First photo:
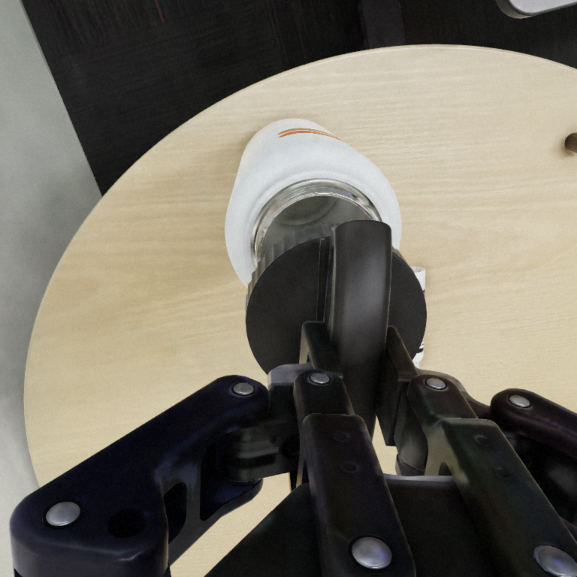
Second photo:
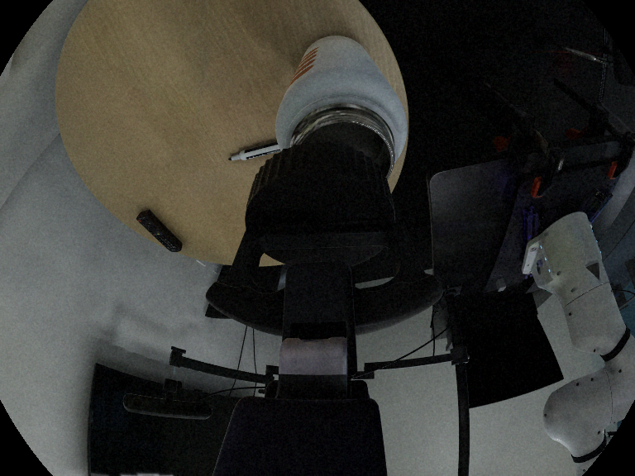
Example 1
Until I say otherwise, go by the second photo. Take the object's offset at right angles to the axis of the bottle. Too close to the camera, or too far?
Too far.
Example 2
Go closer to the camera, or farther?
Closer.
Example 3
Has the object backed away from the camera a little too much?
Yes
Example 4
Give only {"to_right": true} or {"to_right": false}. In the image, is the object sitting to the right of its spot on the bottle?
{"to_right": false}
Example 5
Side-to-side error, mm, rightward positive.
-12.2 mm
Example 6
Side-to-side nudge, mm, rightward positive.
12.2 mm
